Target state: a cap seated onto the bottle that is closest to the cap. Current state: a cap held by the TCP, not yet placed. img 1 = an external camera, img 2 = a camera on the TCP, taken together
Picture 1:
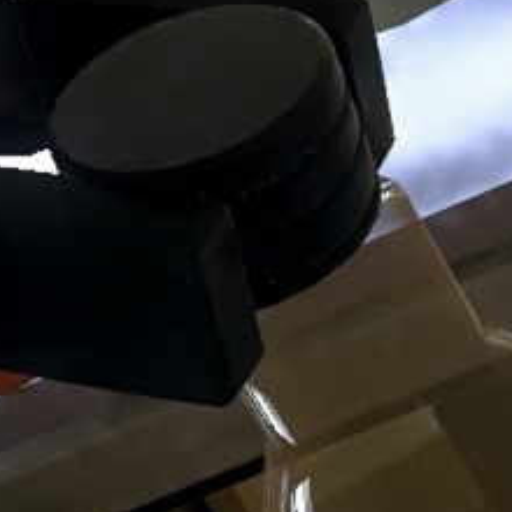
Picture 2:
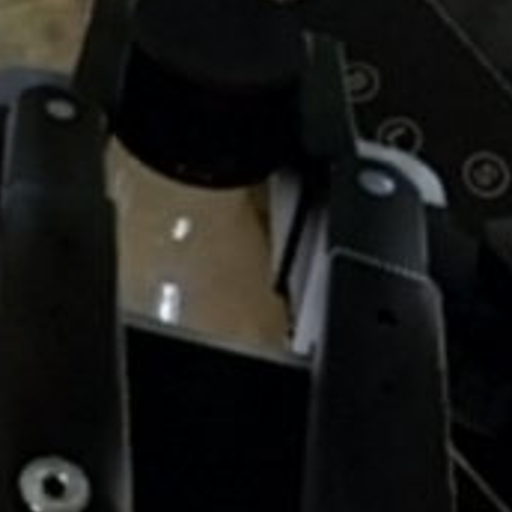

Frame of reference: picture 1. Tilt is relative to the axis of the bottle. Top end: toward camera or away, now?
toward
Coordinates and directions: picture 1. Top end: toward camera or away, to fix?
away
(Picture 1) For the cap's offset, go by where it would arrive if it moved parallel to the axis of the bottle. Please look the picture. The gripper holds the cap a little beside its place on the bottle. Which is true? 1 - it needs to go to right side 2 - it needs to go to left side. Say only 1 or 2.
1
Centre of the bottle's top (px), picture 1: x=297, y=252
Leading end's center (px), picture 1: x=242, y=229
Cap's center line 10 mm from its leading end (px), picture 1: x=211, y=151
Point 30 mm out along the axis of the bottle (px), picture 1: x=155, y=15
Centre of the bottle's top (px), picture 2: x=185, y=121
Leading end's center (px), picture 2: x=196, y=121
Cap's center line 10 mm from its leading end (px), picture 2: x=209, y=68
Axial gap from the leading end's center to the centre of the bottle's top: 5 mm
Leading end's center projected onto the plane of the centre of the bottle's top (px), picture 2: x=191, y=141
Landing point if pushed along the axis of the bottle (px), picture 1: x=263, y=264
